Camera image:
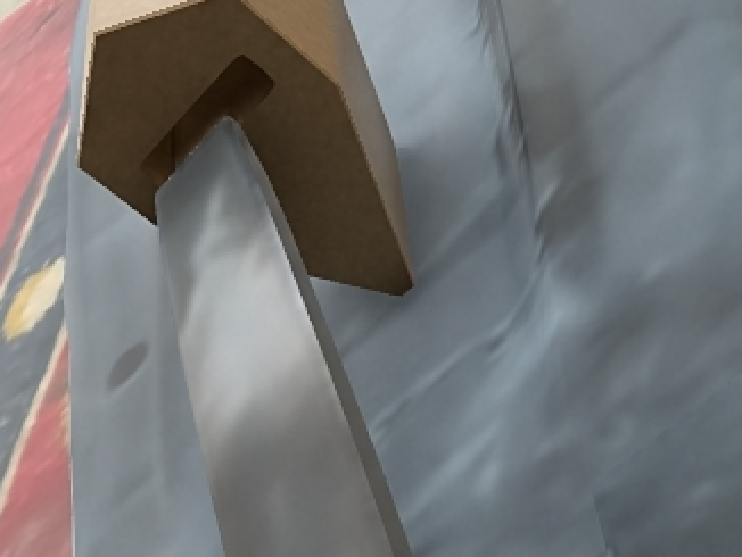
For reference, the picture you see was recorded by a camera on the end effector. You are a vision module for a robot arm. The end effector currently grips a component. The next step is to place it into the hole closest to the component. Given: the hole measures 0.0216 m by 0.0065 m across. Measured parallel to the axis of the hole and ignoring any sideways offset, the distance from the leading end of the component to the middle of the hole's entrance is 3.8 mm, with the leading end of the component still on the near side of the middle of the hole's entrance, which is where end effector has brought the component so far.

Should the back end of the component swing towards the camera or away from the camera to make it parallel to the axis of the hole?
towards
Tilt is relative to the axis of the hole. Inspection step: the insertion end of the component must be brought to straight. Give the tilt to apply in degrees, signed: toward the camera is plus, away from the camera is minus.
-6°
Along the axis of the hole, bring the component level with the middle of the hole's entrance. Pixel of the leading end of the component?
[195, 144]
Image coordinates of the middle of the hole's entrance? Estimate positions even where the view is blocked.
[206, 126]
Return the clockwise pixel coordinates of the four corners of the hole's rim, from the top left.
[240, 50], [278, 83], [173, 198], [135, 168]
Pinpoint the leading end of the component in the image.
[196, 158]
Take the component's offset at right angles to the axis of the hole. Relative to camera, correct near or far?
Near
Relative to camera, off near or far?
Far
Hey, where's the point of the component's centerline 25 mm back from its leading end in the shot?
[229, 274]
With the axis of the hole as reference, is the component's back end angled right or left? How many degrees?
9° right
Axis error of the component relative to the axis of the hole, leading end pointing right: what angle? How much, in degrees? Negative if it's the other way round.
-9
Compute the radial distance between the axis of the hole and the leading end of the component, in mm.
2.9
